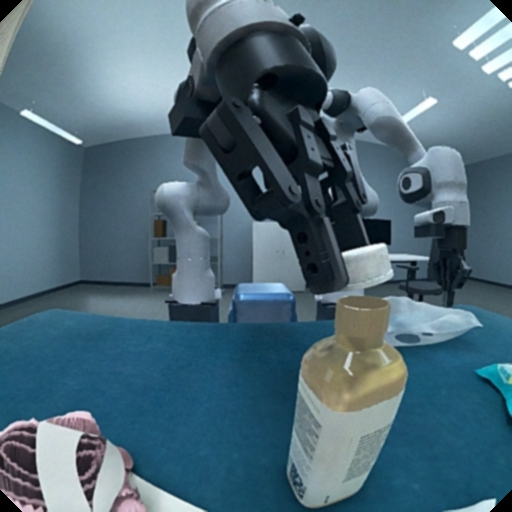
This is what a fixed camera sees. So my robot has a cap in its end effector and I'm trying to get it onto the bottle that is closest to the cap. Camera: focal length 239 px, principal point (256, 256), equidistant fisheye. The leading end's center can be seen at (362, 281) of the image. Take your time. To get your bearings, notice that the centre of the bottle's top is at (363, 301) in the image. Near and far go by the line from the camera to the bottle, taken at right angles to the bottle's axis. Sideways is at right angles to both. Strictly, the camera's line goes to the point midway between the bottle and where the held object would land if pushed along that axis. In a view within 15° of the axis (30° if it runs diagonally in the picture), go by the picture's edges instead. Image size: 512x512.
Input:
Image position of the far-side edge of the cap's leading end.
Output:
(362, 275)
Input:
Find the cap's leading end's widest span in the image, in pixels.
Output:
64 px
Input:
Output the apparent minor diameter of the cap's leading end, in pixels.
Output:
13 px
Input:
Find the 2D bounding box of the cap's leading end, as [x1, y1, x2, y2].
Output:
[331, 272, 393, 291]
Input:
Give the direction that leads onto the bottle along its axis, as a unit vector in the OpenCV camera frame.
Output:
[0.00, 1.00, 0.08]
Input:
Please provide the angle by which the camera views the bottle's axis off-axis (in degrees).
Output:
75 degrees
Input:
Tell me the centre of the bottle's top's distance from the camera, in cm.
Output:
14.1 cm
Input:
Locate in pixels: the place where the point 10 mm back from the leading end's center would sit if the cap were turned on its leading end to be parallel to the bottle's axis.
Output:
(363, 264)
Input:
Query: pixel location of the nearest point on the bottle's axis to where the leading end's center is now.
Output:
(365, 283)
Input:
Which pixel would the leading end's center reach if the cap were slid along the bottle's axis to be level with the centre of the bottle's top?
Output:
(361, 299)
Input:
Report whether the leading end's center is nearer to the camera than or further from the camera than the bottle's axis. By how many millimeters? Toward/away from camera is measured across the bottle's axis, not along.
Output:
Hard to tell from this view: probably between 0.0 mm and 10.0 mm further. A closer look or another angle would help.
